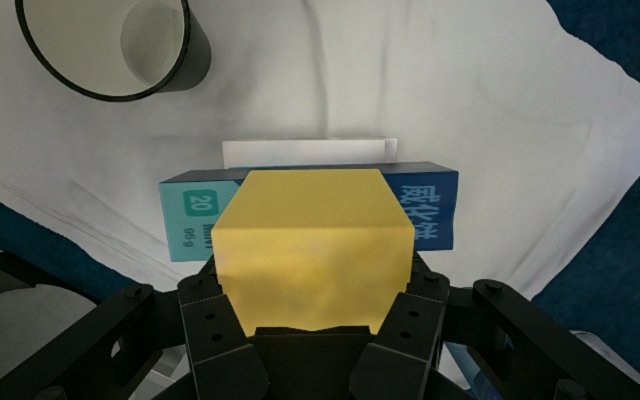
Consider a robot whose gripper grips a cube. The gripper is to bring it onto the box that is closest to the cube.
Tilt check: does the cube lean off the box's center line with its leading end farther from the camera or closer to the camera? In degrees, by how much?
8° closer

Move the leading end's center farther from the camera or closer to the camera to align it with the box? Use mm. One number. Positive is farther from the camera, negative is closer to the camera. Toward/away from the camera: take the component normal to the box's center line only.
0.4
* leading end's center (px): (315,226)
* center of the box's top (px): (311,218)
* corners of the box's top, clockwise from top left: (156,182), (460,171), (454,251), (170,263)
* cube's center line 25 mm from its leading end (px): (315,248)
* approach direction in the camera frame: [-0.03, -0.25, 0.97]
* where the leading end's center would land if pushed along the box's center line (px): (314,217)
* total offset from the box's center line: 2.2 mm
